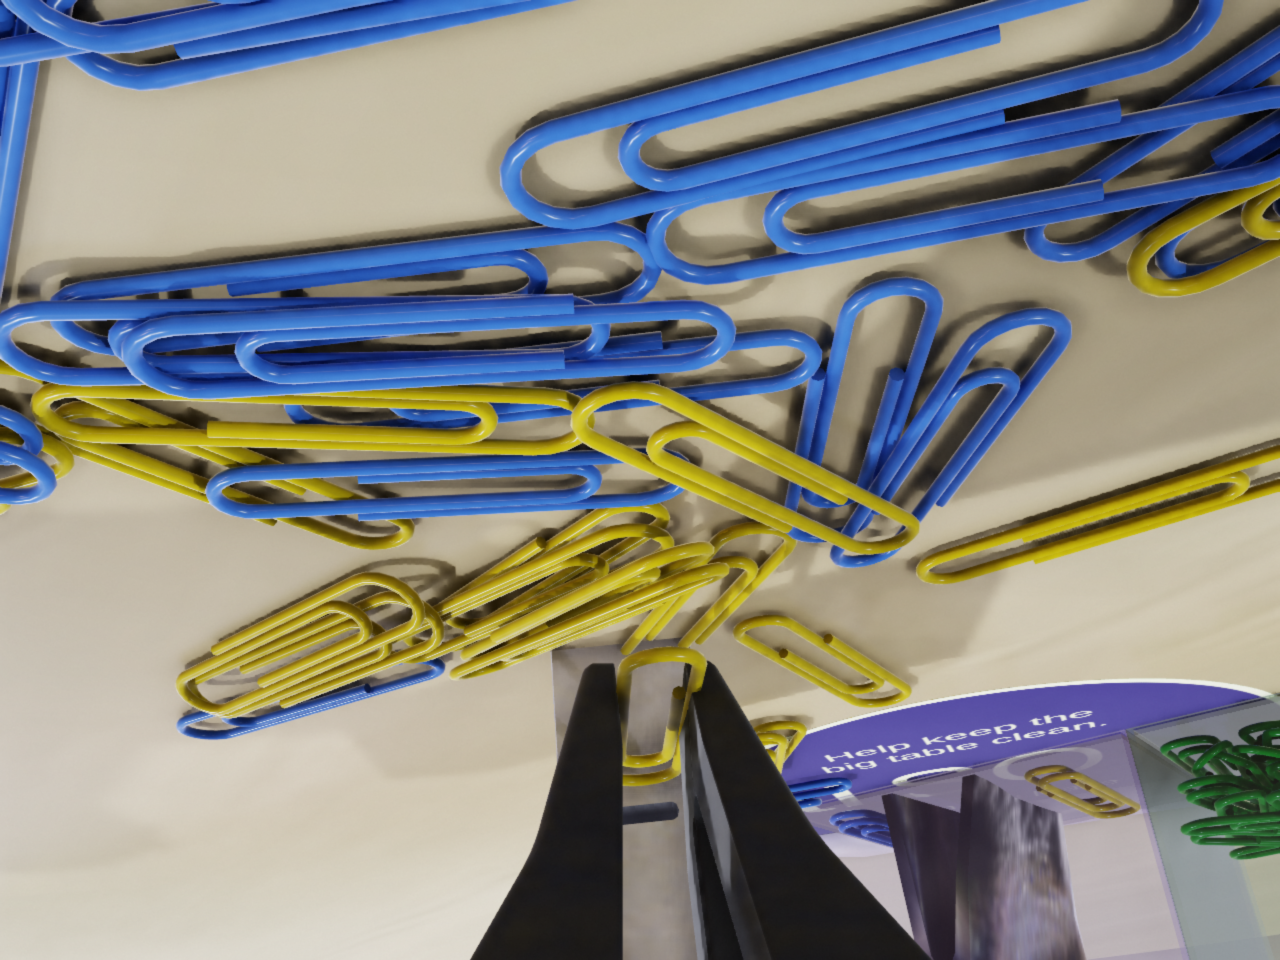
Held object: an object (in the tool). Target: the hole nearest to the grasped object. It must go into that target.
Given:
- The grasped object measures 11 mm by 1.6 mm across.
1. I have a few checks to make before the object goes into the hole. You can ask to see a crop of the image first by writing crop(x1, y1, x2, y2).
crop(560, 690, 720, 850)
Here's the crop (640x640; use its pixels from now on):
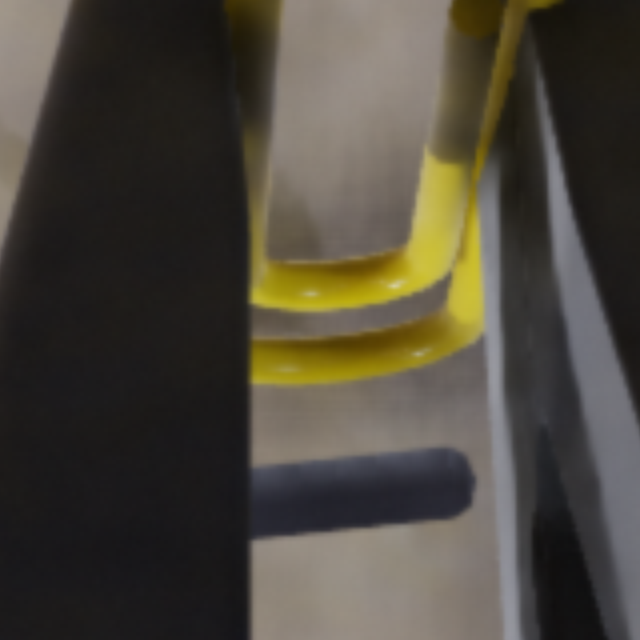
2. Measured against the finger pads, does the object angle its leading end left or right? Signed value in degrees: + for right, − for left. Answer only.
1
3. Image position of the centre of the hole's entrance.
[303, 497]
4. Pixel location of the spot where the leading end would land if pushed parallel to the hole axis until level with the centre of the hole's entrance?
[325, 374]
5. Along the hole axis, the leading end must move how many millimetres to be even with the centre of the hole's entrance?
Unclear from nearly end-on: roughly 0 to 6 mm. A look from the side would settle it.
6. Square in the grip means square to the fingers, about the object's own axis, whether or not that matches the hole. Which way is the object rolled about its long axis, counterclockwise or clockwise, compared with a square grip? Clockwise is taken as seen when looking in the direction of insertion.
counterclockwise
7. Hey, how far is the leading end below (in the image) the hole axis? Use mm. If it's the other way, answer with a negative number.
-4.2
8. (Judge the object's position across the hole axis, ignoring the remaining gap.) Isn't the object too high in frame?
Yes
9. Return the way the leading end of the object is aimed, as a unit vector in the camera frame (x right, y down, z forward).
[-0.03, 0.48, 0.88]
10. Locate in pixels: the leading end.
[323, 365]
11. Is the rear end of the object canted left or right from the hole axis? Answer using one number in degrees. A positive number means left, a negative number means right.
-5
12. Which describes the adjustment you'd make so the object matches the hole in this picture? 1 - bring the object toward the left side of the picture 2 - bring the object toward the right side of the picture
1
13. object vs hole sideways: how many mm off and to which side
0.7 mm, right
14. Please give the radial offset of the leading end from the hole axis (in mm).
4.3 mm
